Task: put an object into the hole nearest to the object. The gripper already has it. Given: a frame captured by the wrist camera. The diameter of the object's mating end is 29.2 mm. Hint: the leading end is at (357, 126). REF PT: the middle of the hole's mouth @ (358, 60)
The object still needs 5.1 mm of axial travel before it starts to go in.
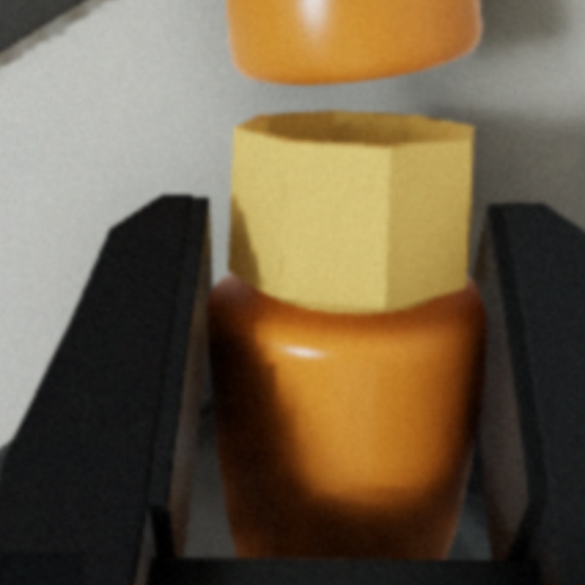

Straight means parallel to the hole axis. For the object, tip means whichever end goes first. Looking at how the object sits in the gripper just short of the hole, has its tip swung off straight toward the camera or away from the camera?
Its tip has swung 5.5° away from the camera.
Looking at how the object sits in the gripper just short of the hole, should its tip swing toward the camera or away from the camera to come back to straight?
Its tip should swing 5.5° toward the camera.
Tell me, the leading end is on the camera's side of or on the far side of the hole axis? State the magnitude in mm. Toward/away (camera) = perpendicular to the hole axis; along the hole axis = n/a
Can't tell exactly from this view: somewhere between 24.0 mm to the camera's side and 14.0 mm to the camera's side. I'd look again from closer, or from another side.
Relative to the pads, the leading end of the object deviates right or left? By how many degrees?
left, 0.2°
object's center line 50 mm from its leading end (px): (342, 524)
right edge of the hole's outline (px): (463, 47)
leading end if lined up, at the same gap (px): (362, 94)
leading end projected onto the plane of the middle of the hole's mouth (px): (353, 86)
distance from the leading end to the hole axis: 18.7 mm
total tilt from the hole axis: 10.3°
